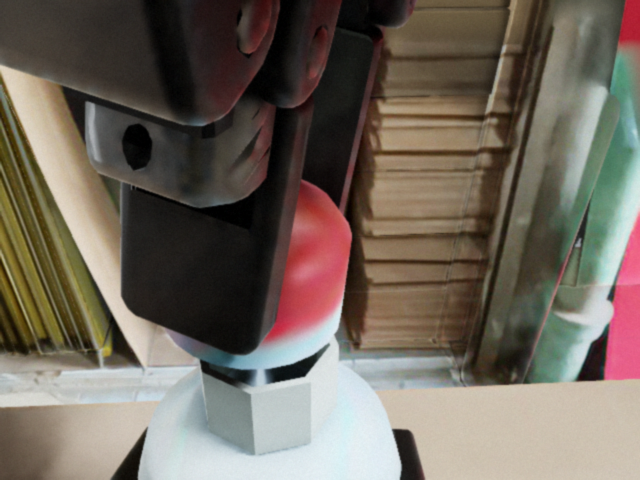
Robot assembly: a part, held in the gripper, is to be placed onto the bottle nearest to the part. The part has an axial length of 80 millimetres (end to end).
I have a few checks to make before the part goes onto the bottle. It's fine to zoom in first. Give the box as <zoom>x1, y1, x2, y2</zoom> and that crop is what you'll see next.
<zoom>80, 150, 410, 480</zoom>
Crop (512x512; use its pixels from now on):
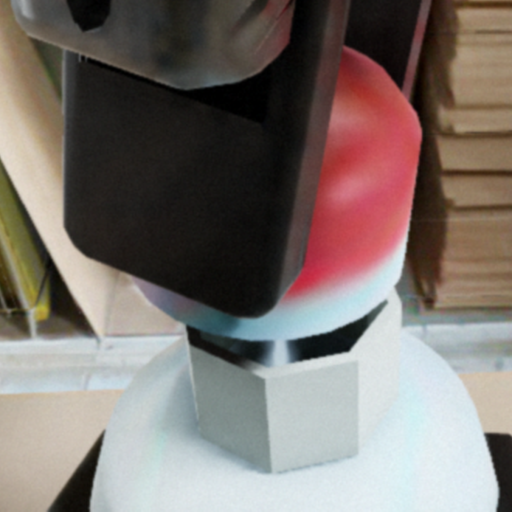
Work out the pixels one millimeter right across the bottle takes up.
8.8
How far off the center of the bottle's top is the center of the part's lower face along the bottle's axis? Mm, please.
6.4 mm
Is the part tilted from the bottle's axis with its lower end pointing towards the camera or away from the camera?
Towards
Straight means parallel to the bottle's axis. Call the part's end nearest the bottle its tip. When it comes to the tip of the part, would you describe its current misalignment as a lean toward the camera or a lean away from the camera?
Toward
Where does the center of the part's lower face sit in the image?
x=268, y=244
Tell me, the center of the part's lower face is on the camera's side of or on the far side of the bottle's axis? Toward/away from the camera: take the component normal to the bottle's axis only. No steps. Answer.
Far side
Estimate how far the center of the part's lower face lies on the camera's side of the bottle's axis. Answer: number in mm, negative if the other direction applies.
-1.0
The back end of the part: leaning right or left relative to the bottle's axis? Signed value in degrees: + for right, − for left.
6
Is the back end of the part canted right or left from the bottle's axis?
Right
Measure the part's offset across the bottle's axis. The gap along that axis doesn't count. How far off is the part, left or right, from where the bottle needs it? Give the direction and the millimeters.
1.8 mm left
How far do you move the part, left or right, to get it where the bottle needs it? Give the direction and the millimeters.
1.8 mm right
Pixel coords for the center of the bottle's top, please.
x=287, y=292
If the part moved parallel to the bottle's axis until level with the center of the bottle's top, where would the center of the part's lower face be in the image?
x=271, y=288
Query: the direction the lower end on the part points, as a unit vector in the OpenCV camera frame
[-0.11, 0.85, 0.51]
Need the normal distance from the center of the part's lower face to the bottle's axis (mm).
2.1 mm
